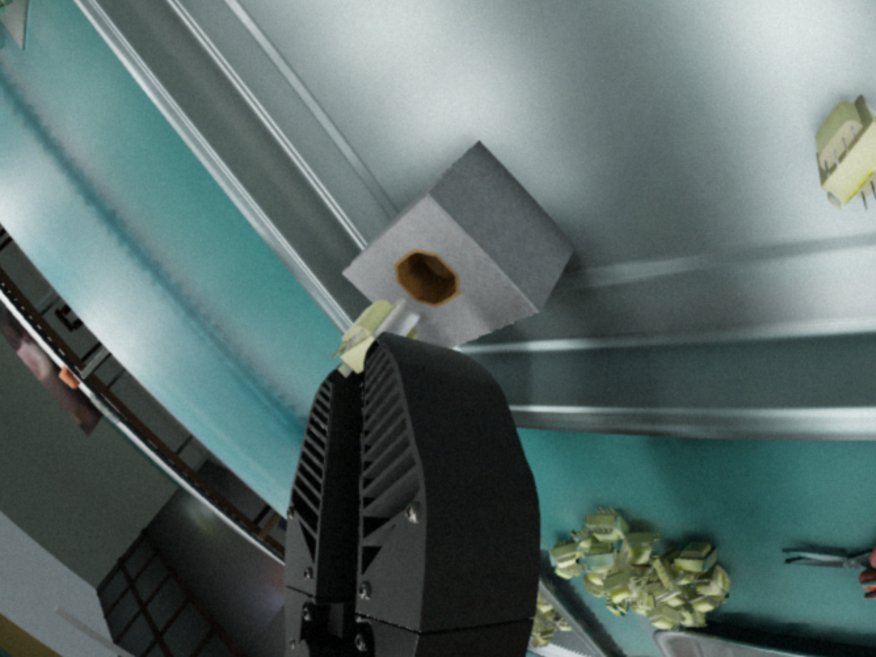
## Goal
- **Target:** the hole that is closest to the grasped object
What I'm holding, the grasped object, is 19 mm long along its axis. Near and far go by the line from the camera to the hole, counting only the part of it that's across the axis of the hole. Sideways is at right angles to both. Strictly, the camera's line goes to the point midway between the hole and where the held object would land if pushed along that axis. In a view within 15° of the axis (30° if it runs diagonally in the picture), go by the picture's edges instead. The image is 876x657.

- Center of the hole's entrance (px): (426, 279)
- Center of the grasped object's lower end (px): (394, 318)
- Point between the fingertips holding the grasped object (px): (398, 355)
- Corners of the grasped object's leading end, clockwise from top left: (369, 320), (403, 296), (422, 315), (386, 337)
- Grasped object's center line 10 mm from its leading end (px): (373, 344)
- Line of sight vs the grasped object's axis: 54°
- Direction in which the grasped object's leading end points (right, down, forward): [0.51, -0.66, 0.55]
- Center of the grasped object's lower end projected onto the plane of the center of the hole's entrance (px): (423, 281)
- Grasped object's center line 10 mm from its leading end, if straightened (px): (372, 345)

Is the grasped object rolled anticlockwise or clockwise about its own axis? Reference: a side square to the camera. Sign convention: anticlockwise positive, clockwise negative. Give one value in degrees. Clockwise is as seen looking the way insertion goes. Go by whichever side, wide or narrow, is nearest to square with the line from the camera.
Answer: -11

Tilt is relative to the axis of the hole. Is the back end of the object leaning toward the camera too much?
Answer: Yes

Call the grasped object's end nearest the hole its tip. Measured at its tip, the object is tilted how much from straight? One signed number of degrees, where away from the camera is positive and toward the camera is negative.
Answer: +5°

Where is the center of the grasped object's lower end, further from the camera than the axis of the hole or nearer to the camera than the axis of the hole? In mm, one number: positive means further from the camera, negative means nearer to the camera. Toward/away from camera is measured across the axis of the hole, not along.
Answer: +2

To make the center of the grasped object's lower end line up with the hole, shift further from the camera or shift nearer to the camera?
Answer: Nearer

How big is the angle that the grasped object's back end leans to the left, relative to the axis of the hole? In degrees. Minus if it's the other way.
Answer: 0
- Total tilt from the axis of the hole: 5°
